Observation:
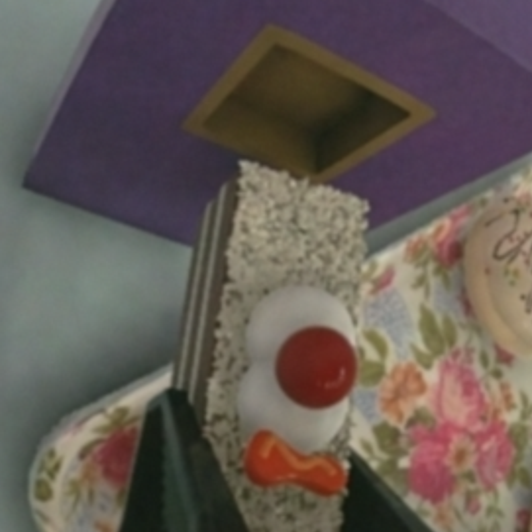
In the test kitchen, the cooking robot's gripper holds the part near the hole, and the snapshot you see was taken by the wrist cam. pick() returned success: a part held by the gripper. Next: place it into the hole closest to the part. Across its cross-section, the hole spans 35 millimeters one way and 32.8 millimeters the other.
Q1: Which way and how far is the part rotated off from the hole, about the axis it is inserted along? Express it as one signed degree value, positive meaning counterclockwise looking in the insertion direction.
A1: +7°
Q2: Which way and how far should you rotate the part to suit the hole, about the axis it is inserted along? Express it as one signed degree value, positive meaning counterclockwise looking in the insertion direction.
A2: -7°
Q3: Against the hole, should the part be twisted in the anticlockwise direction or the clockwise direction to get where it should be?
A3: clockwise
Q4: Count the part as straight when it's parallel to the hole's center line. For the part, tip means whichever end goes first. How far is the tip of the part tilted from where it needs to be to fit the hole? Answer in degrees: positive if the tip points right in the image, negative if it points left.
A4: -2°
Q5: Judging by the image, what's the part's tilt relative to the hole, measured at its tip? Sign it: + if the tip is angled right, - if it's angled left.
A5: -2°
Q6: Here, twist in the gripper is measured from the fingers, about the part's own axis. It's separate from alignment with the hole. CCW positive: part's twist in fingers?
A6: +7°
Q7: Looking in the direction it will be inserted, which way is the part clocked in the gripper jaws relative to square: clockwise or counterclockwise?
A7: Counterclockwise
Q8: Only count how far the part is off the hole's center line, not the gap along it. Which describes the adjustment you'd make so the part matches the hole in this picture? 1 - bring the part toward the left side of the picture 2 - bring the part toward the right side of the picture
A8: 2
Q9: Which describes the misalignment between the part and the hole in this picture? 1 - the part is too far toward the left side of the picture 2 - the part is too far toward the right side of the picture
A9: 1
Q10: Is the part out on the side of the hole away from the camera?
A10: Yes
